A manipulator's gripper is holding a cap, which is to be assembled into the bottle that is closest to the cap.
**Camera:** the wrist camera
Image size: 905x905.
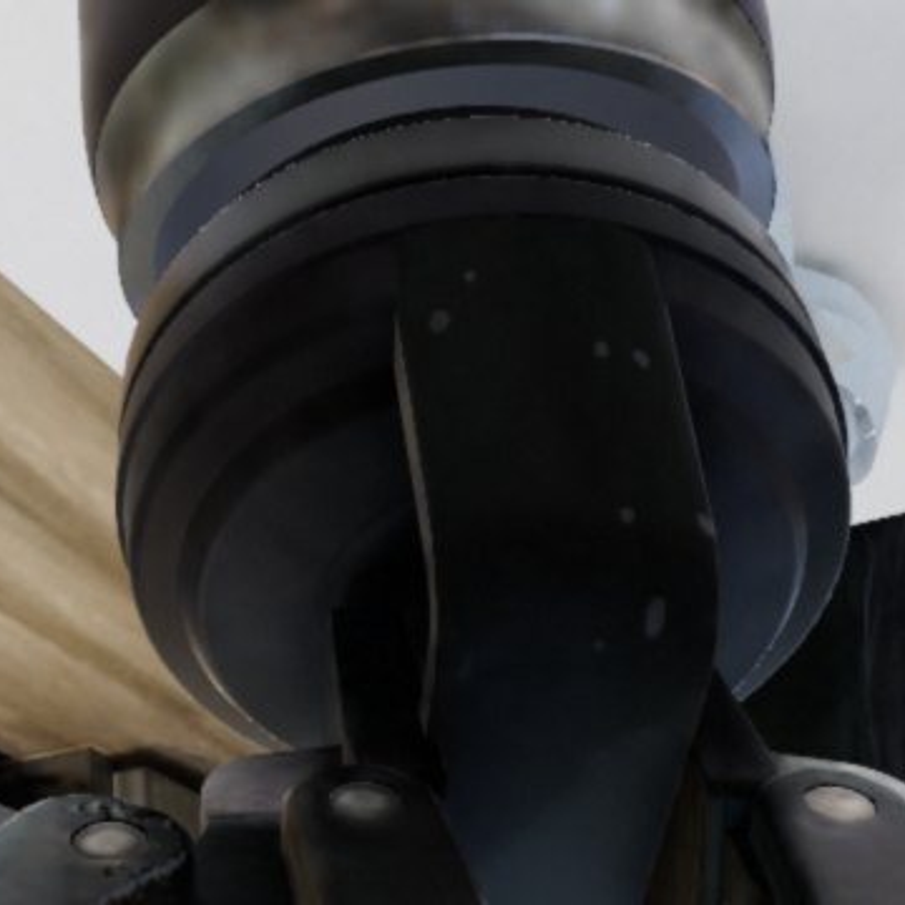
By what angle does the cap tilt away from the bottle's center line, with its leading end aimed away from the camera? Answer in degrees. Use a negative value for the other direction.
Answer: 21

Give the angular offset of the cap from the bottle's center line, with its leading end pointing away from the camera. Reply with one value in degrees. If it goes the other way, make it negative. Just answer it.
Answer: 21

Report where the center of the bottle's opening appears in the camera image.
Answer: (444, 258)

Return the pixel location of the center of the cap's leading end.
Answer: (456, 367)

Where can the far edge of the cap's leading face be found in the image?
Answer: (486, 571)

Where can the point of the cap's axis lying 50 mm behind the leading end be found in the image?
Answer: (507, 700)

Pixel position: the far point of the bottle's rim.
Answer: (464, 397)

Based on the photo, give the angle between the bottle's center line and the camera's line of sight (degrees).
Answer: 57°

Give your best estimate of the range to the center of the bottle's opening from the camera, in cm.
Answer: 21.1 cm

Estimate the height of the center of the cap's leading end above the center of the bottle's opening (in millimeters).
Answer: 15.0 mm

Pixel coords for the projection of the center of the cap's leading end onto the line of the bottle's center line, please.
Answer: (460, 365)
